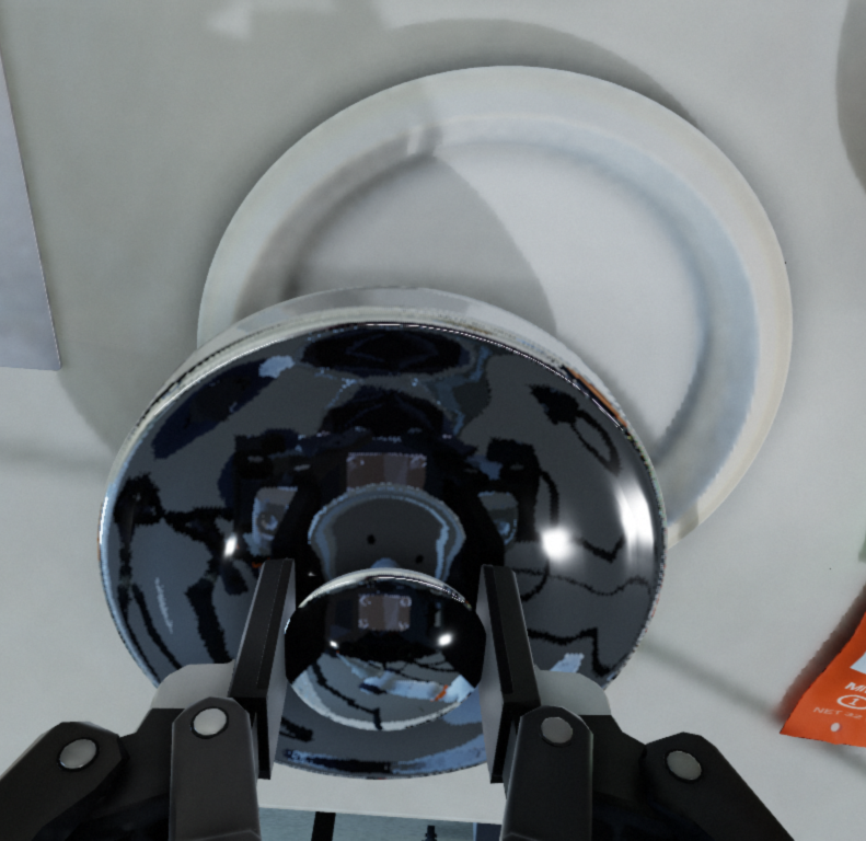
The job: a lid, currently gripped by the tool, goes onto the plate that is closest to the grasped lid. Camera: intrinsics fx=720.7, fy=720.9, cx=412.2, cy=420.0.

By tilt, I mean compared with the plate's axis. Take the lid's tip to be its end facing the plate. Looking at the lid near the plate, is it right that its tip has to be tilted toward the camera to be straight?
Yes
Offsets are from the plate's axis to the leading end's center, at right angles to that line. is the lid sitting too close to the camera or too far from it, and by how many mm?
too far from the camera, 29.2 mm
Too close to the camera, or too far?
Too far.
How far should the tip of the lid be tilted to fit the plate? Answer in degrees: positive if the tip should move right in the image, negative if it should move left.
+4°
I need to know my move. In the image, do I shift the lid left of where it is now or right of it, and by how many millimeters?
Right of it, 23.9 mm
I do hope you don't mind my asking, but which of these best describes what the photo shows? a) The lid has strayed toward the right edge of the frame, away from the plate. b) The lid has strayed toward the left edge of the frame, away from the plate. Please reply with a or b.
b
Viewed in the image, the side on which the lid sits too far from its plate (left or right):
Left
